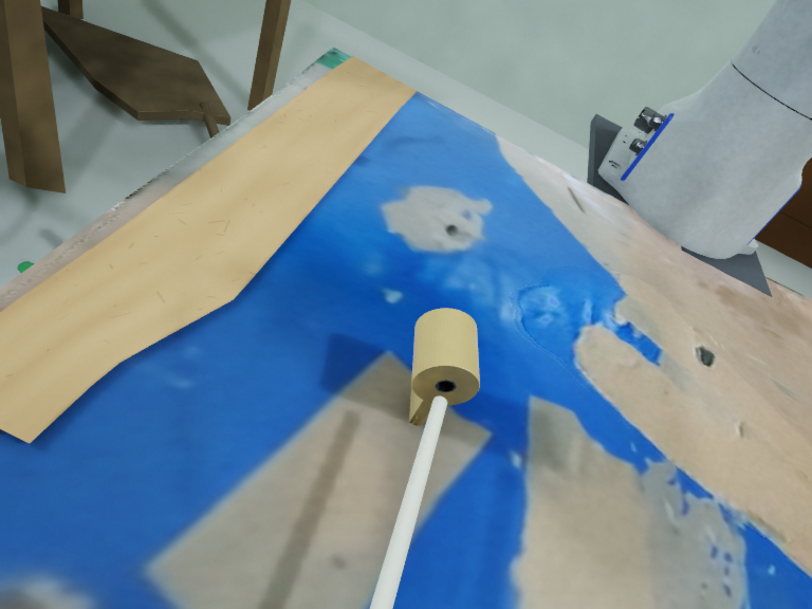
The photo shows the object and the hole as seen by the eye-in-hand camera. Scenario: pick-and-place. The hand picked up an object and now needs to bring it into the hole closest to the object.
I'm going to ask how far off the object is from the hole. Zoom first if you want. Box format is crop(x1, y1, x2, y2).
crop(360, 380, 470, 490)
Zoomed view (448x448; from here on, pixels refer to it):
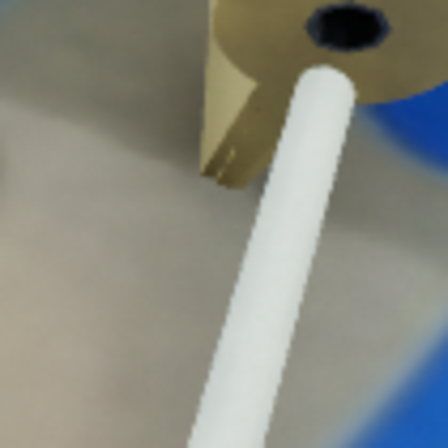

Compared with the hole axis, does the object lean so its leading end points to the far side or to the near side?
Far side

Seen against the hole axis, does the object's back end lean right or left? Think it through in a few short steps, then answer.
Leading end at (328, 80)
30 mm back along its center line: (264, 306)
If it were straight, that would be at (326, 327)
The difference has a component of 61.4 px left
At about 9.78 px/mm, that's 61.4 / 9.78 = 6.3 mm
Its back end leans asin(6.3 / 30) = 12° that way, so its leading end points right
So: Left

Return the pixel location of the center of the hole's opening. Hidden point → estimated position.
(347, 27)

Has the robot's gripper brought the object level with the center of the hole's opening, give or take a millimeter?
No

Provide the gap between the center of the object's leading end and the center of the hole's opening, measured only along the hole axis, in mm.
7.2 mm

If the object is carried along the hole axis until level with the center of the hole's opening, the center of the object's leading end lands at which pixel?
(329, 27)
